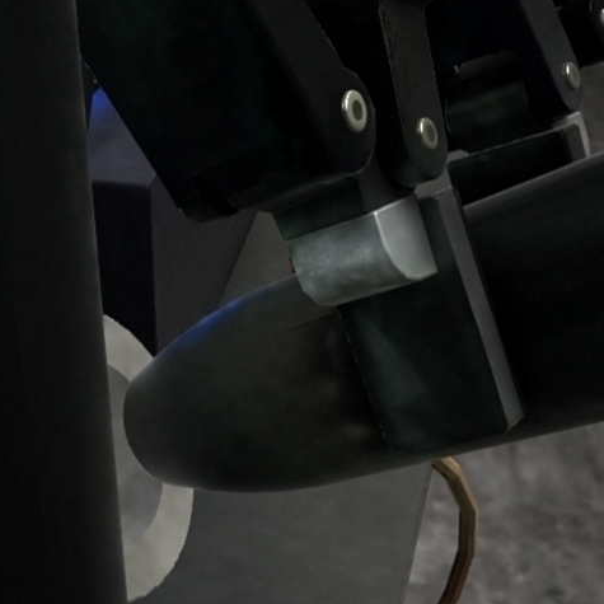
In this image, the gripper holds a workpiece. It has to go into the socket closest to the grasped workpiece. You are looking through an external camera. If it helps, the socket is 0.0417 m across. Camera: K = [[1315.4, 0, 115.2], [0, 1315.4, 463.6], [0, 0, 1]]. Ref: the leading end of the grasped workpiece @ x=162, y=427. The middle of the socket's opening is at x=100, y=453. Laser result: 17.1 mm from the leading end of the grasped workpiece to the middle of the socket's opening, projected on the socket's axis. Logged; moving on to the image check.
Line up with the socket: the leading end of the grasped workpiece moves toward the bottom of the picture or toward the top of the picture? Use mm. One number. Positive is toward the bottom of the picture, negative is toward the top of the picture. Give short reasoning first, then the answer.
Leading end at x=162, y=427, socket at x=100, y=453
Gap along the axis ≈ 17.1 mm
Pushed straight in, it lands at x=101, y=442
Its miss has a component of 9.7 px toward the top of the picture
Scale that way ≈ 4.68 px/mm
Offset = 9.7 / 4.68 = 2.1 mm
Answer: 2.1
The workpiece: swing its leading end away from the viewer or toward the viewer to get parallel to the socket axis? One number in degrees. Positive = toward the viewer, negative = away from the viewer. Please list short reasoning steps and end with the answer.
Leading end at x=162, y=427
50 mm back along its center line: x=358, y=365
If it were straight, that would be at x=375, y=372
The difference has a component of 13.6 px toward the viewer
At about 2.69 px/mm, that's 13.6 / 2.69 = 5.1 mm
Its rear end leans asin(5.1 / 50) = 6° that way, so its leading end points away from the viewer
Answer: 6
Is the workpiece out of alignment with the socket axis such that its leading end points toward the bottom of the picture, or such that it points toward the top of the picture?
down
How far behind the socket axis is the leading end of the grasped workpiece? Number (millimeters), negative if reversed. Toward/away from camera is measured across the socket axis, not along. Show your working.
Leading end at x=162, y=427, socket at x=100, y=453
Gap along the axis ≈ 17.1 mm
Pushed straight in, it lands at x=101, y=442
Its miss has a component of 2.9 px away from the viewer
Scale that way ≈ 3.03 px/mm
Offset = 2.9 / 3.03 = 1.0 mm
Answer: 1.0
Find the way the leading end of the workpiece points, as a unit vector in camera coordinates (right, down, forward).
[-0.67, 0.20, 0.71]
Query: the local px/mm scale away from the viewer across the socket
3.0
